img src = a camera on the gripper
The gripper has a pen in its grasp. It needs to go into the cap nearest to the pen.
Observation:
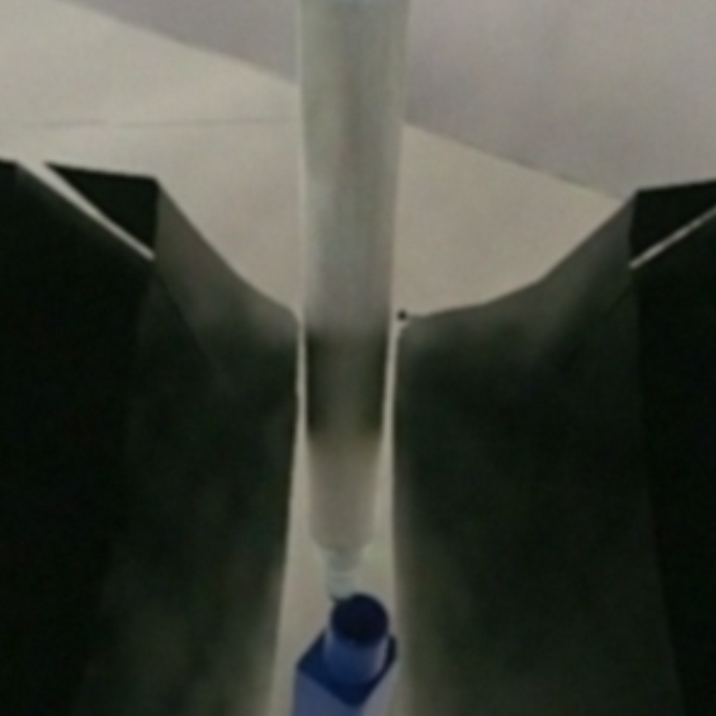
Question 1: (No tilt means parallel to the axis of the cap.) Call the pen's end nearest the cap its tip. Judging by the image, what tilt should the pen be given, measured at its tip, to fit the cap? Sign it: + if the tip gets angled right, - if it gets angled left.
-4°

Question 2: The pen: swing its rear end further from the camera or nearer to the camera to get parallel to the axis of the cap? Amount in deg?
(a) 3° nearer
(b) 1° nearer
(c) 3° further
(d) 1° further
a

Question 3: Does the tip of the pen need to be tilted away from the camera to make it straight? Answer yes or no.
yes

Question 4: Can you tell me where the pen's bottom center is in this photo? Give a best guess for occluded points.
(340, 599)

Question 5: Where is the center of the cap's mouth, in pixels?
(359, 618)

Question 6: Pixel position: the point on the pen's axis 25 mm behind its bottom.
(343, 473)

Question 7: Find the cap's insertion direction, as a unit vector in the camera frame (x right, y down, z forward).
[-0.11, 0.79, 0.61]

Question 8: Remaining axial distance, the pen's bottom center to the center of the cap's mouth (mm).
5.2 mm

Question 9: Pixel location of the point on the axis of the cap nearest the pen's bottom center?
(363, 598)

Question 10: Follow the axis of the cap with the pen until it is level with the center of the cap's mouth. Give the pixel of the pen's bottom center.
(337, 619)
